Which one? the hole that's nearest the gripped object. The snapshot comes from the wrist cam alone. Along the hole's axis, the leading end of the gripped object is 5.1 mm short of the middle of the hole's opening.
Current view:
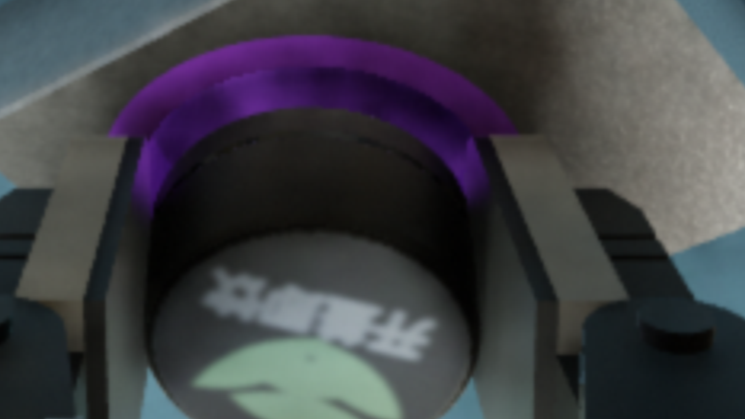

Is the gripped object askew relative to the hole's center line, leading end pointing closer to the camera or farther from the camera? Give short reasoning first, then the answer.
Leading end at (310, 230)
10 mm back along its center line: (310, 308)
If it were straight, that would be at (308, 319)
The difference has a component of 10.1 px closer to the camera
At about 6.76 px/mm, that's 10.1 / 6.76 = 1.5 mm
Its back end leans asin(1.5 / 10) = 9° that way, so its leading end points farther from the camera
Answer: Farther

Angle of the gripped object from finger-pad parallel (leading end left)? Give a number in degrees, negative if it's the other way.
-1

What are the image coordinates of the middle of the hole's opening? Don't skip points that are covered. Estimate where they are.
(313, 188)

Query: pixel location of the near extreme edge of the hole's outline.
(316, 66)

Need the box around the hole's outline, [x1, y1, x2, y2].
[140, 67, 489, 295]

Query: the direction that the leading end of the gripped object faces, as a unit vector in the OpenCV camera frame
[0.06, -0.52, 0.86]

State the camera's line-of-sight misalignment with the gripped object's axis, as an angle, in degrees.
43°

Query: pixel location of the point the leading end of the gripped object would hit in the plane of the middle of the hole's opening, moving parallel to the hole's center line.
(311, 188)

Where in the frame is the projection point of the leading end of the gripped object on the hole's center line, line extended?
(313, 230)
